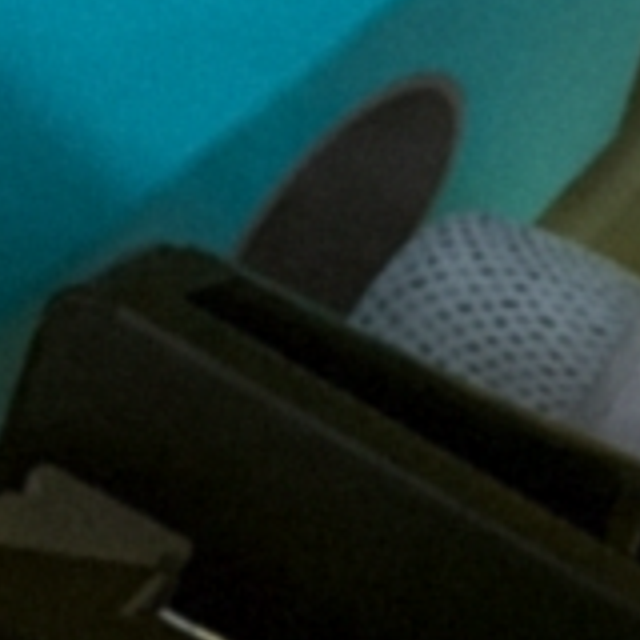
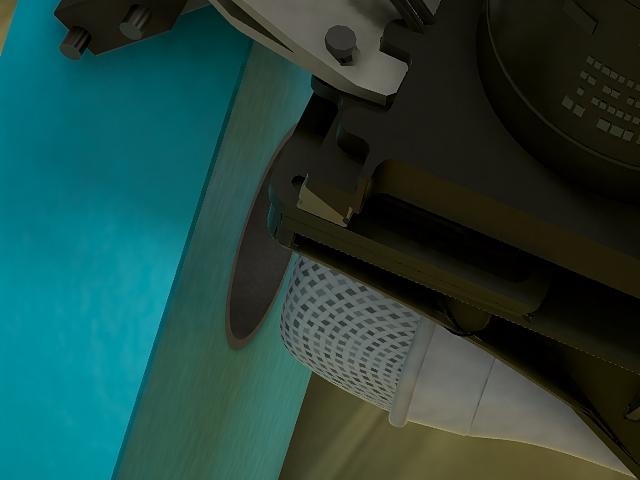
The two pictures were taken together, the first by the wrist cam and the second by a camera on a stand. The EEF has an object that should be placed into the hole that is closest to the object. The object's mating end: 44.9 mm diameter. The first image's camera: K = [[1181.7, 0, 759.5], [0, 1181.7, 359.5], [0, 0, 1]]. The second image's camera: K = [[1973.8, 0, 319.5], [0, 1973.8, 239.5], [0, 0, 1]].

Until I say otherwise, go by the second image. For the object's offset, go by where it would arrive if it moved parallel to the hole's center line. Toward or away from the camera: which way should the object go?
Away from the camera
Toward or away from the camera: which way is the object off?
Toward the camera
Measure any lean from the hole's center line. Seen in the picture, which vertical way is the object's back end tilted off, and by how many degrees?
Down, 3.0°
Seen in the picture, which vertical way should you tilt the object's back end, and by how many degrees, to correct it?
Up, 3.0°
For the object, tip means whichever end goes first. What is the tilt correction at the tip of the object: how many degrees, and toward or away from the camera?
5.0° away from the camera
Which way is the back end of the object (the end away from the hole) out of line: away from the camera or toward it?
Away from the camera
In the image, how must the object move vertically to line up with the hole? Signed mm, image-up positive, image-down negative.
+4 mm
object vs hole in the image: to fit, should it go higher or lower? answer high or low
high
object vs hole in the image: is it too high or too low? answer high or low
low
